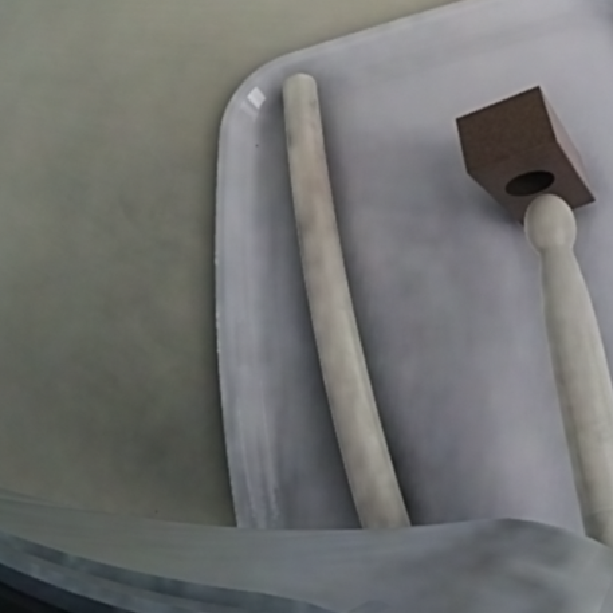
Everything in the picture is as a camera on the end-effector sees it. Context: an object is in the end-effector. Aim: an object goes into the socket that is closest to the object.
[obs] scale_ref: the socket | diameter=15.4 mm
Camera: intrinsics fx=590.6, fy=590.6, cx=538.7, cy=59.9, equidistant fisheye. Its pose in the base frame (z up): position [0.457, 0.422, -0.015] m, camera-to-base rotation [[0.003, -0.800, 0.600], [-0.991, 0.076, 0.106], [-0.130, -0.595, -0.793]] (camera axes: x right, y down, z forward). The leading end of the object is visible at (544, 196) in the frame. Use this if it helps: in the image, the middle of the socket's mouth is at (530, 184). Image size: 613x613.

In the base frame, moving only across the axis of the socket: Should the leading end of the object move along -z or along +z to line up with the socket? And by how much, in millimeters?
-z, 3.0 mm
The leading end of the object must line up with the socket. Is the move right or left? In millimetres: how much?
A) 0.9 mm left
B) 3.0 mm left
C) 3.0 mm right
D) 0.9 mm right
B
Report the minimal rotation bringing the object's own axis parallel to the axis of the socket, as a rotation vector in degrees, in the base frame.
[0, -1, 4]
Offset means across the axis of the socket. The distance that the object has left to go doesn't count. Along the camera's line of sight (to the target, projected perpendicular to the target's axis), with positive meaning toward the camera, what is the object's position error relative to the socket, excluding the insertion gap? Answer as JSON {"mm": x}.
{"mm": 3.1}
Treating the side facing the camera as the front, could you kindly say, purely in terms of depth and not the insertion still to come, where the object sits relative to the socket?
In front of it
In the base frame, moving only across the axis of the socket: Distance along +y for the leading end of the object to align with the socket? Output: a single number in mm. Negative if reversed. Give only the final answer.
2.9
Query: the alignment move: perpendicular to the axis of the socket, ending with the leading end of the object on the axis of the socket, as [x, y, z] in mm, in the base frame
[-0.8, 2.9, -3.0]
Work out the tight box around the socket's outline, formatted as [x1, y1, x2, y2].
[505, 170, 554, 196]
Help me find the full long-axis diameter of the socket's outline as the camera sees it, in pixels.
51 px
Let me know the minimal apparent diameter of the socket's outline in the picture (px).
22 px
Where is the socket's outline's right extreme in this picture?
(554, 177)
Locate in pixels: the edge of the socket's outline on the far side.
(533, 194)
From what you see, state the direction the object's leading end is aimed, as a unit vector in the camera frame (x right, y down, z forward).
[-0.17, -0.76, 0.62]
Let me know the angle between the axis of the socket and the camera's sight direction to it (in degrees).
64 deg
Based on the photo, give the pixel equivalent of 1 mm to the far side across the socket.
1.5
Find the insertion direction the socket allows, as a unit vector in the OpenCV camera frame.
[-0.25, -0.75, 0.61]
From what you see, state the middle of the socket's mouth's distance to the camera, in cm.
17.9 cm
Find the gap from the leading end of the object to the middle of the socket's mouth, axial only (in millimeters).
6.6 mm
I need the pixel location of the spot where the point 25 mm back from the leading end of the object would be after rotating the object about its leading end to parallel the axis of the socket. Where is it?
(567, 274)
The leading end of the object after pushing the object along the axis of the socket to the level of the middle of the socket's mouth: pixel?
(538, 176)
